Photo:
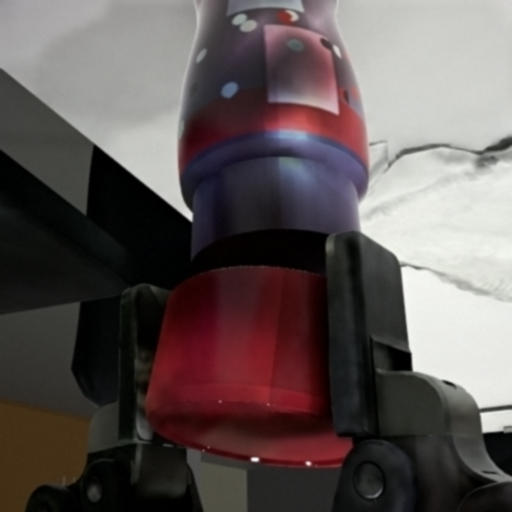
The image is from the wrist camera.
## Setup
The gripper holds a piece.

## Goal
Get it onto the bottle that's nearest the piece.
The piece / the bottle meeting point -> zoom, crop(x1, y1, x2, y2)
crop(120, 202, 430, 512)
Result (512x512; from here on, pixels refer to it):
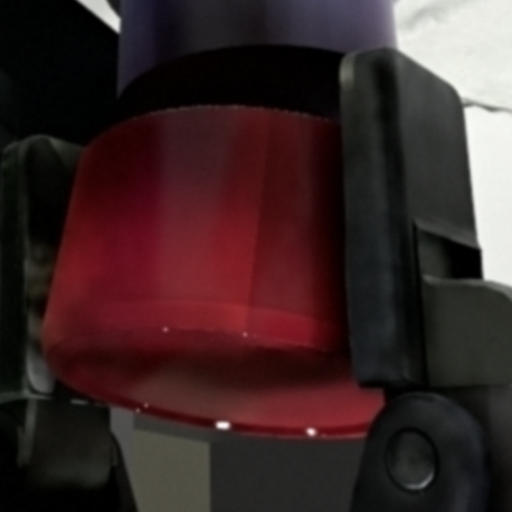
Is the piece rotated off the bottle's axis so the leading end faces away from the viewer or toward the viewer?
Away
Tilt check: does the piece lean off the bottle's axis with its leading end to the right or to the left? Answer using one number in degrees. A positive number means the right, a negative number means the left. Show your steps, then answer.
Leading end at (256, 196)
20 mm back along its center line: (239, 336)
If it were straight, that would be at (262, 340)
The difference has a component of 23.0 px to the left
At about 7.64 px/mm, that's 23.0 / 7.64 = 3.0 mm
Its rear end leans asin(3.0 / 20) = 9° that way, so its leading end points to the right
So: 9
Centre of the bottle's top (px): (260, 112)
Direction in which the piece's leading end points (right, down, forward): [0.13, -0.86, 0.50]
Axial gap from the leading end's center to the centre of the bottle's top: 12.9 mm
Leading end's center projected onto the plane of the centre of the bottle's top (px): (253, 113)
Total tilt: 10°
